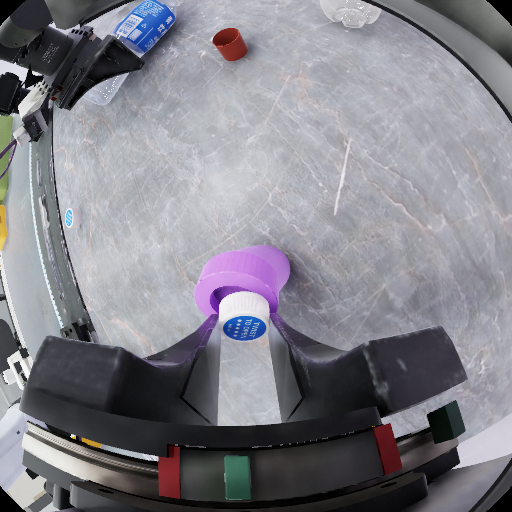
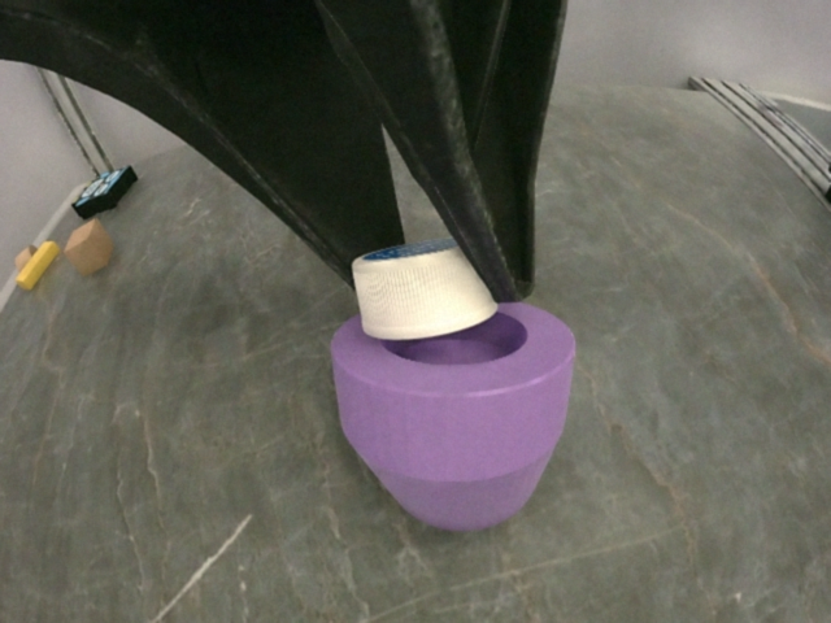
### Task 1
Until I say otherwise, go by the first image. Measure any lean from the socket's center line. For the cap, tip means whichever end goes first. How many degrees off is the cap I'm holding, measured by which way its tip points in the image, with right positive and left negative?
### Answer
-9°
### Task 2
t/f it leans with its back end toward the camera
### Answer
true
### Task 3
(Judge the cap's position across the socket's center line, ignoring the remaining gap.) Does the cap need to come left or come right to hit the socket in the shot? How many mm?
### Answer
Left, 5.9 mm
